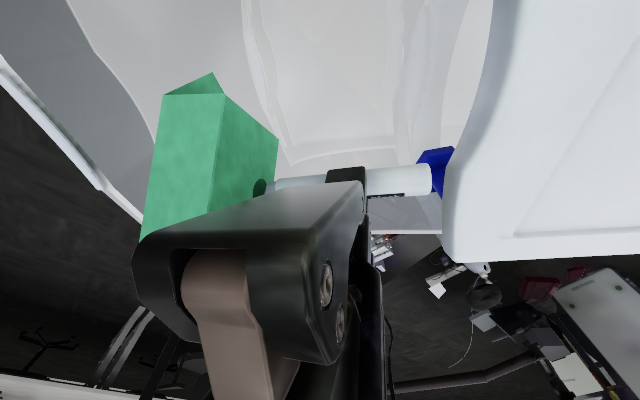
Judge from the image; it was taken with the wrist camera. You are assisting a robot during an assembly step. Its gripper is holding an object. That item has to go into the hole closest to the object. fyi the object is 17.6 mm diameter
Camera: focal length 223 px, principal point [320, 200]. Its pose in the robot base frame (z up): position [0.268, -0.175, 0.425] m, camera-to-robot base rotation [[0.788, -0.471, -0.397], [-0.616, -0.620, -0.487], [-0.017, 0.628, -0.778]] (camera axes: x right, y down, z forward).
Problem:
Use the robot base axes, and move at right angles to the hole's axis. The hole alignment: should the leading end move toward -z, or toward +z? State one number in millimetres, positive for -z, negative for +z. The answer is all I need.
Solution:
+1.5
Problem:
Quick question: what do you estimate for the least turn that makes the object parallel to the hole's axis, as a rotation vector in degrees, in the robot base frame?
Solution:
[0, -4, -8]
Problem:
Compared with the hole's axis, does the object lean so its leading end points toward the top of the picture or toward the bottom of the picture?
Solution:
down
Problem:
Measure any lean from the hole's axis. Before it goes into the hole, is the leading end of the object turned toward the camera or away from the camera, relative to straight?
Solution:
away
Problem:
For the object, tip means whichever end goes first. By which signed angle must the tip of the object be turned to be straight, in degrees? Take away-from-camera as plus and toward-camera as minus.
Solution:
-3°
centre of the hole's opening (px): [260, 193]
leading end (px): [264, 193]
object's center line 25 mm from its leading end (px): [298, 190]
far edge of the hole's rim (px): [267, 194]
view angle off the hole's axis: 61 deg
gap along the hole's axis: 4.2 mm
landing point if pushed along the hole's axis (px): [259, 192]
